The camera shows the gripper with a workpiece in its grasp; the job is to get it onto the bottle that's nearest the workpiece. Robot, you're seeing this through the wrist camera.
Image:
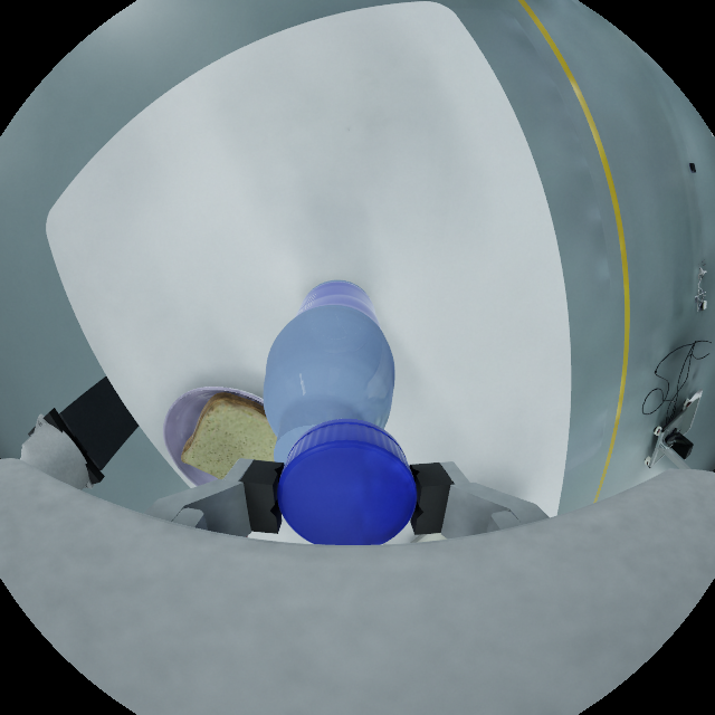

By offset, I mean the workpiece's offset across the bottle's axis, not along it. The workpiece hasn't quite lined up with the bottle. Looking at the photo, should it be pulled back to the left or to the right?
It should be pulled back to the left.
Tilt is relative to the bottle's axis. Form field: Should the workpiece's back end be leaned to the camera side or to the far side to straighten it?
The back end should be leaned 17.1° to the far side.
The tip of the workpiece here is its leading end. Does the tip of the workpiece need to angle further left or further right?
Further left
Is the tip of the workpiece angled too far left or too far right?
Too far right
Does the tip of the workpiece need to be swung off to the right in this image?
No.
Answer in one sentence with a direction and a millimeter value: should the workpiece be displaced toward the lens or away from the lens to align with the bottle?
It should be displaced 2 mm away from the lens.
